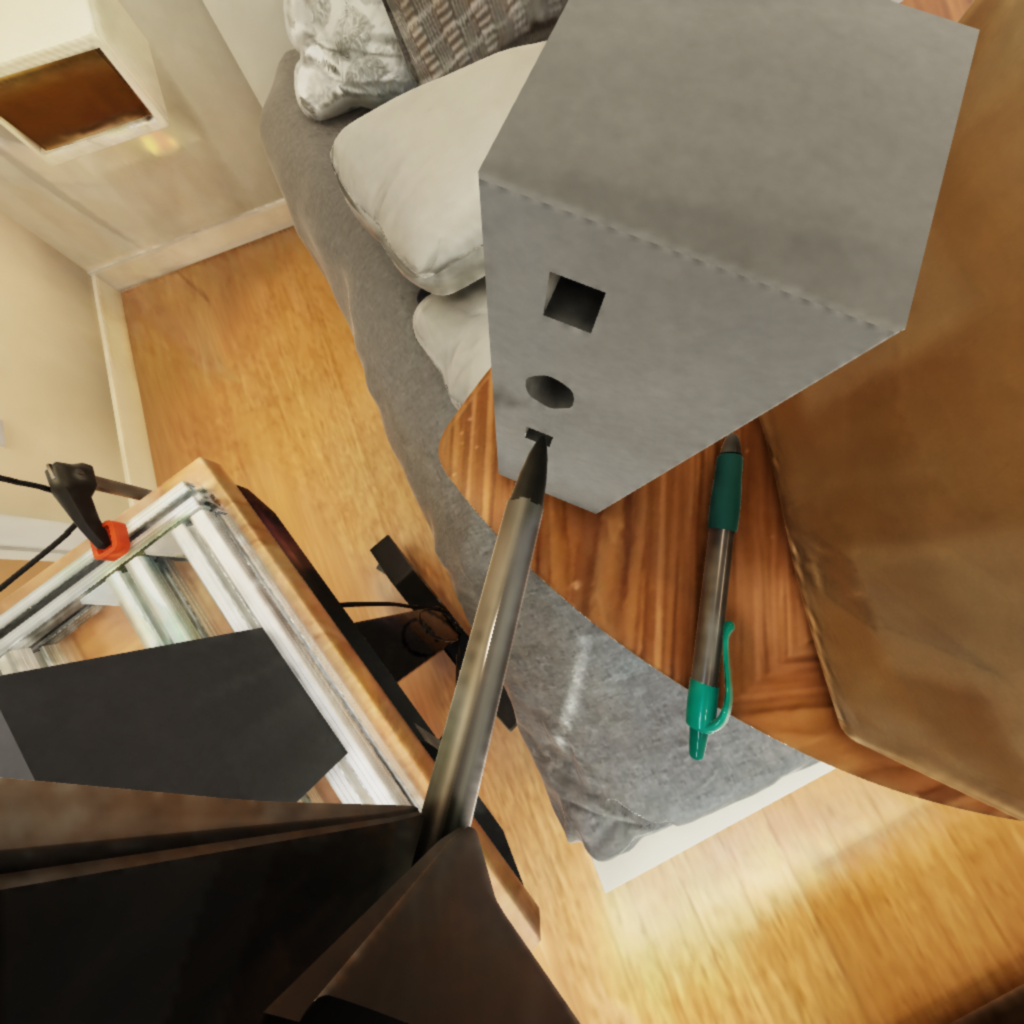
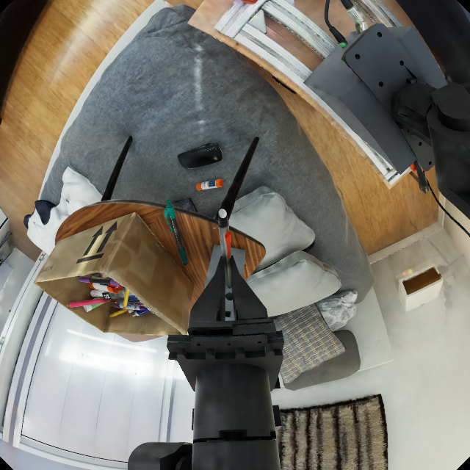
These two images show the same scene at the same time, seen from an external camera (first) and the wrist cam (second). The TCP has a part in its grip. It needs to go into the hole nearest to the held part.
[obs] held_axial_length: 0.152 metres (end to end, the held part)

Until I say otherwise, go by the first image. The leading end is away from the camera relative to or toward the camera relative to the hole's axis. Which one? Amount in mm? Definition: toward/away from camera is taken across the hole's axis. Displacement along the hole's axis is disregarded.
8 mm away
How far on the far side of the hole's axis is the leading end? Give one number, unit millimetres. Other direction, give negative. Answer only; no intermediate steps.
8
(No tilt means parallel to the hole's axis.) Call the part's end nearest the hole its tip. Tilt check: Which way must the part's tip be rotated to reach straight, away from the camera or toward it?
The tip must be rotated 13° toward the camera.
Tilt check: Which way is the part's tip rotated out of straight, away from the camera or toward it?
The tip is rotated 13° away from the camera.
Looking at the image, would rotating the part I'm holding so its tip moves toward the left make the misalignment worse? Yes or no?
Yes
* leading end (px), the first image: (542, 437)
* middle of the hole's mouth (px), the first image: (549, 393)
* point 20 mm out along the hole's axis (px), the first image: (514, 474)
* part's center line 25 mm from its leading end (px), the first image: (518, 533)
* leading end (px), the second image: (229, 288)
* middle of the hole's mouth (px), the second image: (229, 296)
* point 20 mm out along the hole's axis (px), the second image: (232, 288)
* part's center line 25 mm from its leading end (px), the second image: (229, 281)
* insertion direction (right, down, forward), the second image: [-0.15, 0.70, 0.70]
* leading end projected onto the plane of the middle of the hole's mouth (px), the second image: (229, 290)
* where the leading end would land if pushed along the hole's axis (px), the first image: (553, 413)
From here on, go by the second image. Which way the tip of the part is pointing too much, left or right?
It points too much to the right.
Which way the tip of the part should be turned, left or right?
It should be turned to the left.
